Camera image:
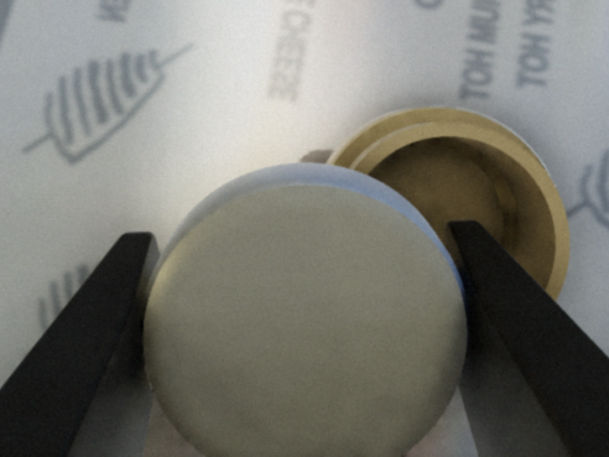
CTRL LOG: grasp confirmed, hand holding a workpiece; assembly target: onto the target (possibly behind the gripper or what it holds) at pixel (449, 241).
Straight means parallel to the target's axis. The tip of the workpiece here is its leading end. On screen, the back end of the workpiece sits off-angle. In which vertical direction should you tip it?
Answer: Up
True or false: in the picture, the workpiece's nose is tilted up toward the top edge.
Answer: True
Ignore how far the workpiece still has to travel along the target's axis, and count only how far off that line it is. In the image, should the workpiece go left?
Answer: No
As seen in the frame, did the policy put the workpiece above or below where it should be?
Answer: Below
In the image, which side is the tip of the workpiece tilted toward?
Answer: Left
